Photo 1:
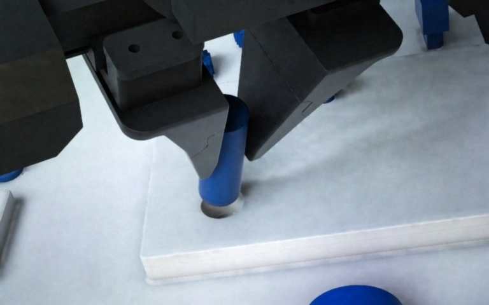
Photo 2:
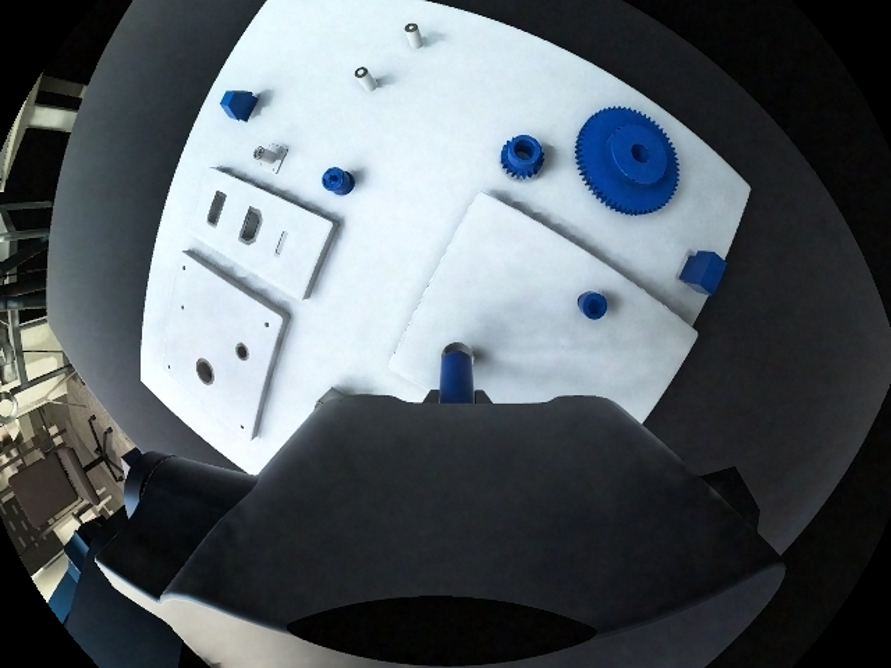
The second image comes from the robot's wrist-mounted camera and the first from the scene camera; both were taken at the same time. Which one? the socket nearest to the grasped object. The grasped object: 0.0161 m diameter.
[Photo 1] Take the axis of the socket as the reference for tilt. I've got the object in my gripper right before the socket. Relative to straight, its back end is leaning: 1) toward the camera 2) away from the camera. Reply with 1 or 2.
1
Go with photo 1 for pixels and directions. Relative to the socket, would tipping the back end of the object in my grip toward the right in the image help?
No
